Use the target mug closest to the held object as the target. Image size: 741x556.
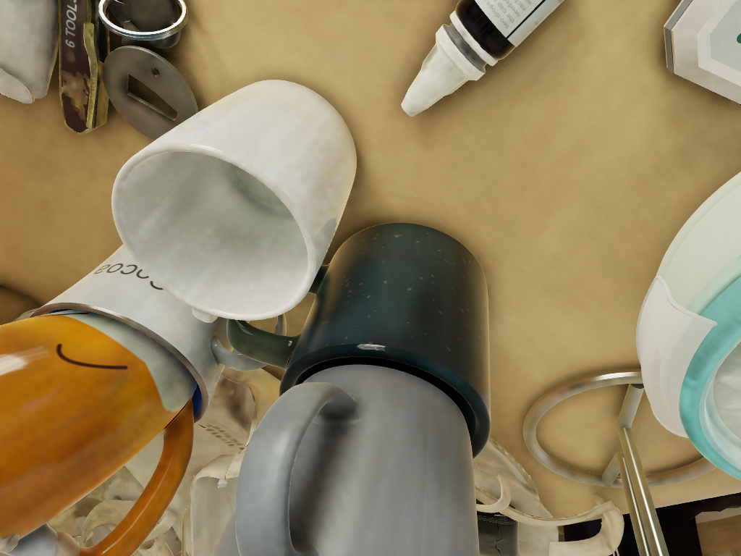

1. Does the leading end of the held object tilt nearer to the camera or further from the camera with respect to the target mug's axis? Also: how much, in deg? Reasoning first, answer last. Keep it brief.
If it were straight, the held object would be seen about 58° from end-on
It's seen about 58° from end-on
Its back end leans 58 - 58 = 0°
=> 0°
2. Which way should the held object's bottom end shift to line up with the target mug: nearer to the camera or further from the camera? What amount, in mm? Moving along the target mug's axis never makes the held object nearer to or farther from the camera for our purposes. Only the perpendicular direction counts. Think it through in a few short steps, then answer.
Leading end at (378, 421), target mug at (379, 423)
Gap along the axis ≈ 2.7 mm
Pushed straight in, it lands at (379, 415)
Its miss has a component of 7.0 px nearer to the camera
Scale that way ≈ 1.28 px/mm
Offset = 7.0 / 1.28 = 5.5 mm
=> 5.5 mm further
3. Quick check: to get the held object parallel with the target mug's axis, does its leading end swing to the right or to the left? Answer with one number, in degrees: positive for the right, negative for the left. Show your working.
Leading end at (378, 421)
30 mm back along its center line: (364, 489)
If it were straight, that would be at (364, 490)
The difference has a component of 0.0 px to the left
At about 2.65 px/mm, that's 0.0 / 2.65 = 0.0 mm
Its back end leans asin(0.0 / 30) = 0° that way
=> 0
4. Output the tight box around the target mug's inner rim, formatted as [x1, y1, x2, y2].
[287, 357, 478, 473]
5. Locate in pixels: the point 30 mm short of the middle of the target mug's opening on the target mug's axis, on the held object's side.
(366, 490)
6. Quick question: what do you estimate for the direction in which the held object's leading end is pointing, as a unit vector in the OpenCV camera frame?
[0.19, -0.62, 0.76]
